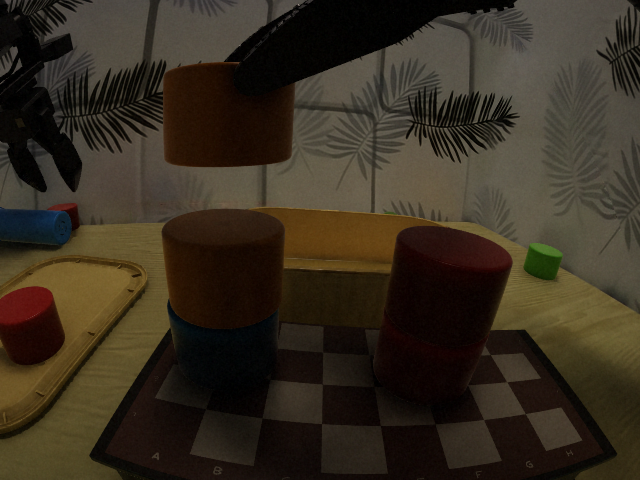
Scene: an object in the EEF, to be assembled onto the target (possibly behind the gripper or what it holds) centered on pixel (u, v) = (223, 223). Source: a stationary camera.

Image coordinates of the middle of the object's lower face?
(227, 158)

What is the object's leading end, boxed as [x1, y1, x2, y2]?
[164, 151, 291, 168]

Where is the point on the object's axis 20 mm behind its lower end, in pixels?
(228, 111)

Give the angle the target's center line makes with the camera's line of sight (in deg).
72°

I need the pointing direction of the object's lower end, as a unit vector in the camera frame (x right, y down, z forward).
[-0.06, 0.93, 0.36]

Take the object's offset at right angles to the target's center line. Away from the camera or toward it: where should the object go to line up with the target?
Toward it

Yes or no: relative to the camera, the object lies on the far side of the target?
Yes

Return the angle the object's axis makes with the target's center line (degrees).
2°
